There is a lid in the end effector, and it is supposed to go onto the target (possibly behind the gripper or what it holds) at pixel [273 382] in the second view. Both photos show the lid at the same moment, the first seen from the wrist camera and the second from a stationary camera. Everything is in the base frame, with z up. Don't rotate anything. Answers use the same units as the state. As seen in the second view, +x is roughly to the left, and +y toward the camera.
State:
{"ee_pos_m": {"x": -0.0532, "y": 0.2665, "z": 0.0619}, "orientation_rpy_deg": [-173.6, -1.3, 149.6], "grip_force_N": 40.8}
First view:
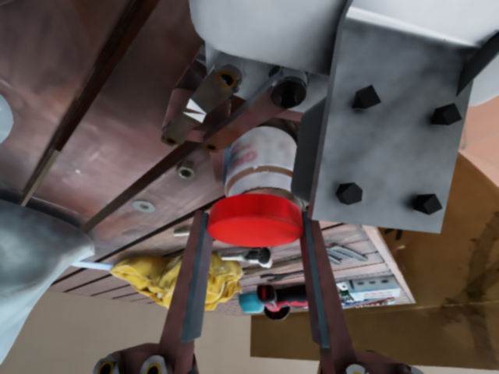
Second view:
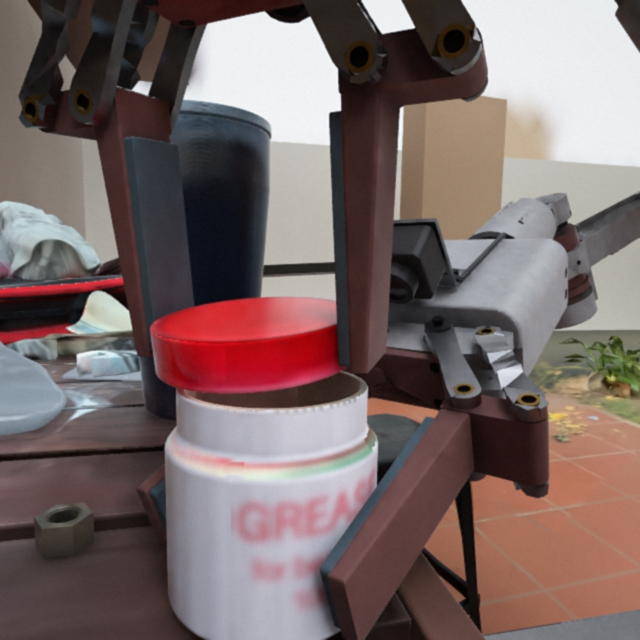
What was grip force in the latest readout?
40.8 N
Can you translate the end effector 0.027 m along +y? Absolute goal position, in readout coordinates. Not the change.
{"x": -0.0532, "y": 0.2935, "z": 0.0619}
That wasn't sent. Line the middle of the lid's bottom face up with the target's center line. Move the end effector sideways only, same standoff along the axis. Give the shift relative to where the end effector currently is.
{"x": -0.0037, "y": 0.0077, "z": 0.0000}
